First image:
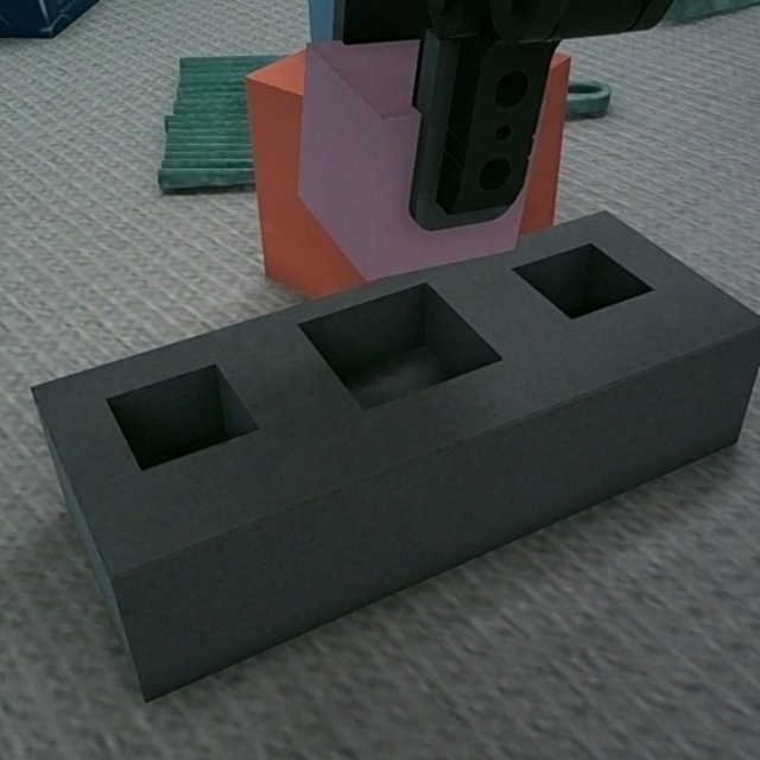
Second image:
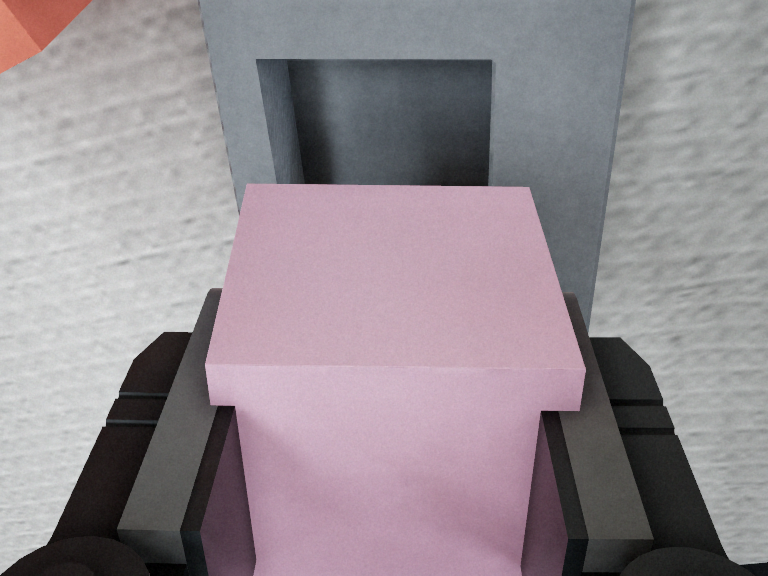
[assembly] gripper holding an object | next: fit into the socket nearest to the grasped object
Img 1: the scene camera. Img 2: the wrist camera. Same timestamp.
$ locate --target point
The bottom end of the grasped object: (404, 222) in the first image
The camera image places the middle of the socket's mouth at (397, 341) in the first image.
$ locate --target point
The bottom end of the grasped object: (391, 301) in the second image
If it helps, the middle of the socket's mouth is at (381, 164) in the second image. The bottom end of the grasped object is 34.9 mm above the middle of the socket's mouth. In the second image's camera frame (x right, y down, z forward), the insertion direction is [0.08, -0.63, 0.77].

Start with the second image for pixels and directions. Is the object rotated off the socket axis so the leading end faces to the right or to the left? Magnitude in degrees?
3° left

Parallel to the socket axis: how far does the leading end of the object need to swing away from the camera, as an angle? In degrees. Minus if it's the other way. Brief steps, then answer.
If it were straight, the object would be seen about 40° from end-on
It's seen about 35° from end-on
Its tail end leans 40 - 35 = 5° nearer to the camera, so its leading end points further from the camera
Final answer: -5

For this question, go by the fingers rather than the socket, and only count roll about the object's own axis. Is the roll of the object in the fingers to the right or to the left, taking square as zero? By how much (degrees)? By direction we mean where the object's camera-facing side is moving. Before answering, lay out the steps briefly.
Across its leading end, its midline runs from (261, 301) to (522, 302)
Square in the fingers, that would run from (261, 300) to (521, 303)
So it's rolled about 1° to the left
Final answer: 1° left

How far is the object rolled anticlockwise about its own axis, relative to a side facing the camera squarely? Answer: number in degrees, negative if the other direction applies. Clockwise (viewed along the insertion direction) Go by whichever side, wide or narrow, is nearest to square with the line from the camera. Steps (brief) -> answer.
Across its leading end, its midline runs from (261, 301) to (522, 302)
Square to the camera, that would run from (261, 297) to (521, 305)
So it's rolled about 2° anticlockwise
Final answer: +2

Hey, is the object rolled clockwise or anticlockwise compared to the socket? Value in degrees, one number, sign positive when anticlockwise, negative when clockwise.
-2

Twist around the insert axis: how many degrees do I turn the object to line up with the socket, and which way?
2°, counterclockwise

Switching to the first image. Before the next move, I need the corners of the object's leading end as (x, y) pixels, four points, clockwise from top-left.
(296, 194), (437, 172), (518, 250), (366, 281)

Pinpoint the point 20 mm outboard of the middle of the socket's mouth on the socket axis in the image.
(397, 270)

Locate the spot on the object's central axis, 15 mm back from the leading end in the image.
(413, 158)

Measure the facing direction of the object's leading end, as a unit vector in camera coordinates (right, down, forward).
[-0.10, 0.76, 0.64]

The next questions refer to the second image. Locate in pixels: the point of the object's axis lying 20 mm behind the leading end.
(388, 401)

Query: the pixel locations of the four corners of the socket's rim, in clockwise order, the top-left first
(255, 59), (497, 55), (489, 255), (286, 253)

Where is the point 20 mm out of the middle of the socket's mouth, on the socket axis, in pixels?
(369, 233)

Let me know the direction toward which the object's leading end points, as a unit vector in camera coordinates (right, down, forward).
[0.02, -0.56, 0.83]

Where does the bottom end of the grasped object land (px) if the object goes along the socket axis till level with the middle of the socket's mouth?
(406, 167)

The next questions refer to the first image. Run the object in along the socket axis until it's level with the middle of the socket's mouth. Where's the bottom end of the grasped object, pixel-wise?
(404, 351)
